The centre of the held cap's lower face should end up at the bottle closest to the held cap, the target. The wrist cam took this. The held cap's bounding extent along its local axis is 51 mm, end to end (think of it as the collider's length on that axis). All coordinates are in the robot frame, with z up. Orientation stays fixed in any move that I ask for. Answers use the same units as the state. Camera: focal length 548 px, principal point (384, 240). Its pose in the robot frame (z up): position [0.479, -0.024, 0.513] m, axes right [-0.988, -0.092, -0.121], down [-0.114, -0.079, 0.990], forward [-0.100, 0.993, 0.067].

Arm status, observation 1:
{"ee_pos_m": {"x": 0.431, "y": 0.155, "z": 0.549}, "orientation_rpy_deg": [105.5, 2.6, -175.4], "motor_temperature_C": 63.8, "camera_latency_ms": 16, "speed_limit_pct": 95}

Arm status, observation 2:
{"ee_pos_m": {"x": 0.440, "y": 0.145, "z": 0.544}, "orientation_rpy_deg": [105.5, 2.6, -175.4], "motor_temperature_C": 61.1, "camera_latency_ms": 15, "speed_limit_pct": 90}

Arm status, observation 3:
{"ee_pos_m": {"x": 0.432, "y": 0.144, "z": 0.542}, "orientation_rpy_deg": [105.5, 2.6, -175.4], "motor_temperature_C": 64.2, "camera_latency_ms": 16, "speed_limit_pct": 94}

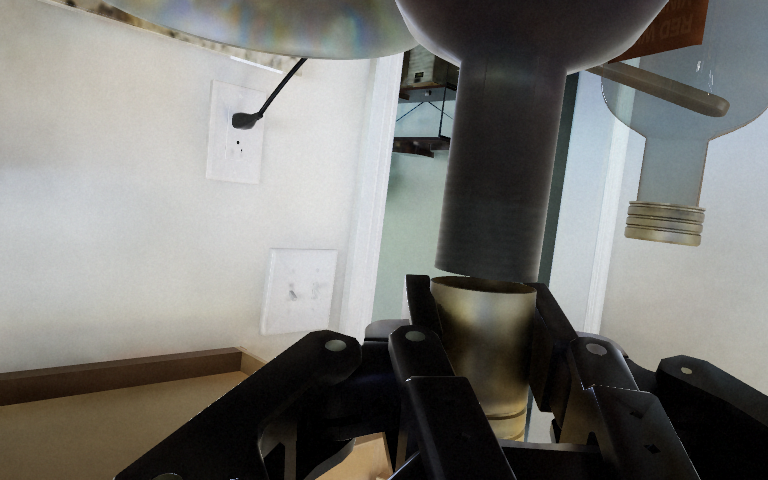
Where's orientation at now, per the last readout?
[105.5, 2.6, -175.4]
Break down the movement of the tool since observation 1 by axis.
{"x": 0.001, "y": -0.011, "z": -0.007}
